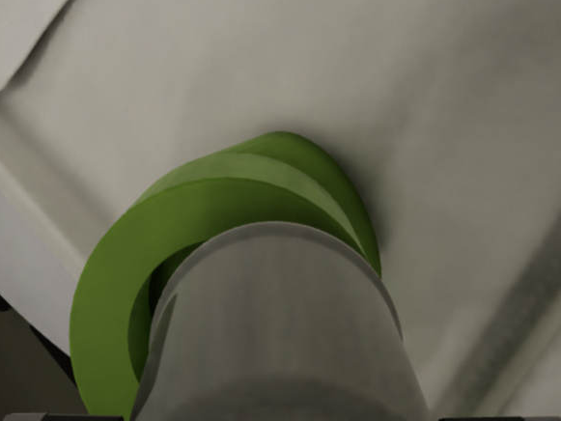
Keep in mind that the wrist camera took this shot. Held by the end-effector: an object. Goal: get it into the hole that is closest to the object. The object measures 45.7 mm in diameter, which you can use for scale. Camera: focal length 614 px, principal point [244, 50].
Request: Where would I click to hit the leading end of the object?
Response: [275, 345]

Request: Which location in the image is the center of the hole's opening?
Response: [227, 339]

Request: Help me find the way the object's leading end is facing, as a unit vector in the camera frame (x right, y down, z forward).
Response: [0.03, 0.02, 1.00]

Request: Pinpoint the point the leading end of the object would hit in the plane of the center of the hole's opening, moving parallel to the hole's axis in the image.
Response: [274, 285]

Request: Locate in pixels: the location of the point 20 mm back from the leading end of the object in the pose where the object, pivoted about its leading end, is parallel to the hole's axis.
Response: [276, 407]

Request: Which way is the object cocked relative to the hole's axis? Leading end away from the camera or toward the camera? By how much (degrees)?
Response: away, 0.5 degrees

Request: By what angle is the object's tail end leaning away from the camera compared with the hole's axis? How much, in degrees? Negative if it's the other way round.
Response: -0.5

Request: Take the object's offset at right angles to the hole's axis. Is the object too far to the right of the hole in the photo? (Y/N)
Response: Y

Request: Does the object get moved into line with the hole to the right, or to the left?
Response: left

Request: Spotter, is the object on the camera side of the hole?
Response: Yes
